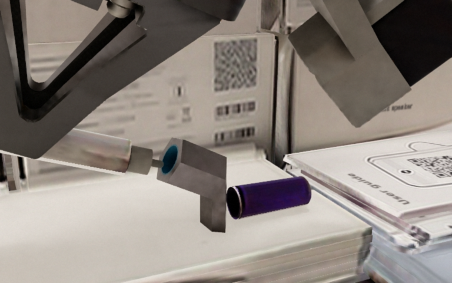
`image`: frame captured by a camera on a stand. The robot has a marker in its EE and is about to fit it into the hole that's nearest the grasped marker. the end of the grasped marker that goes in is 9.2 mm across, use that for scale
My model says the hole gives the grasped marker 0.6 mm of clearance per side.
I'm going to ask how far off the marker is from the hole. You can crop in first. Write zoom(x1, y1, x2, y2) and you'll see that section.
zoom(60, 90, 190, 220)
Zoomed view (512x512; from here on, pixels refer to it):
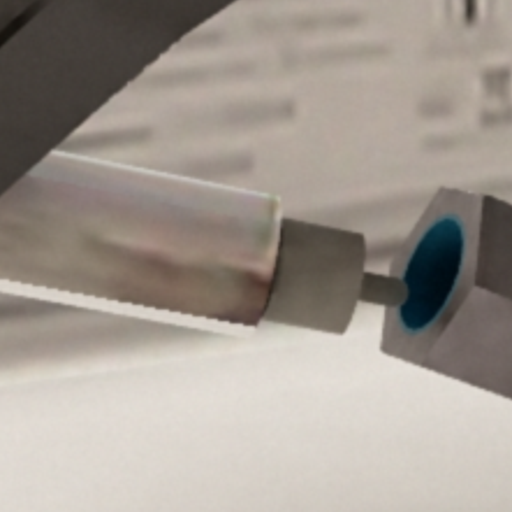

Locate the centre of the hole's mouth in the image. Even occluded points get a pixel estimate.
(430, 273)

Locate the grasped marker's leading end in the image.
(407, 295)

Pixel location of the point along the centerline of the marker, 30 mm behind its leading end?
(72, 229)

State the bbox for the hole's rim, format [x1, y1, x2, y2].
[400, 218, 462, 329]

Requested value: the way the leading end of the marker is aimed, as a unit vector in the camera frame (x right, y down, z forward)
[0.92, 0.20, 0.33]

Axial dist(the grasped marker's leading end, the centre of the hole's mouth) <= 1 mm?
Yes

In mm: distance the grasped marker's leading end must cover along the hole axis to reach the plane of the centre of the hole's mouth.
0.6 mm

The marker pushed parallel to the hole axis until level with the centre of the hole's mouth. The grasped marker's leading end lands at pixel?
(413, 297)

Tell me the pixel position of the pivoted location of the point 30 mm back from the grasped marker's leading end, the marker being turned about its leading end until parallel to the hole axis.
(101, 179)

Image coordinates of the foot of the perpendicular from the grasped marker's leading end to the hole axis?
(425, 271)

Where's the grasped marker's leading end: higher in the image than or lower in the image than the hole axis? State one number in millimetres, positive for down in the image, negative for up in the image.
2.5

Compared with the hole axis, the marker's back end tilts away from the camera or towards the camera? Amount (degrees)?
Away, 11°

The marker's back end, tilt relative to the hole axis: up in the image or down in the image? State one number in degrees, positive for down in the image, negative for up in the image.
9

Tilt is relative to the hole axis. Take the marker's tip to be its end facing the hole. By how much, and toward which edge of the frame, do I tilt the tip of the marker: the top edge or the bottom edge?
9° toward the bottom edge

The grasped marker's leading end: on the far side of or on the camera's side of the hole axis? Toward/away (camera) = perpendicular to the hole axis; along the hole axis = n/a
Far side
